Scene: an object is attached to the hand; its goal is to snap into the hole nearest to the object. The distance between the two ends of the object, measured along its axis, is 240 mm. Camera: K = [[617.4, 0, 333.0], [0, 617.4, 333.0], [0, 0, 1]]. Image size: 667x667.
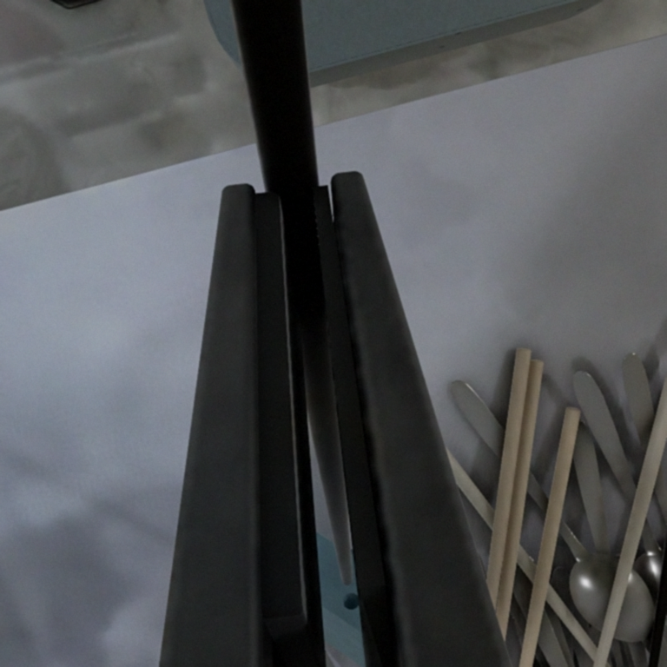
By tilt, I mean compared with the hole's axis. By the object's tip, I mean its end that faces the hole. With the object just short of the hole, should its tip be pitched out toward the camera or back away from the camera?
Out toward the camera
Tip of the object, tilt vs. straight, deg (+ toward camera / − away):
-13.4°
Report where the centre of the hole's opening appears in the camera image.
(351, 601)
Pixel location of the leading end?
(347, 580)
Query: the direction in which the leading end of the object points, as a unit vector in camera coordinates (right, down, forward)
[0.05, 0.57, 0.82]
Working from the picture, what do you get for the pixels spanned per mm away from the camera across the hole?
2.3
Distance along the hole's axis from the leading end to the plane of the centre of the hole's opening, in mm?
19.1 mm
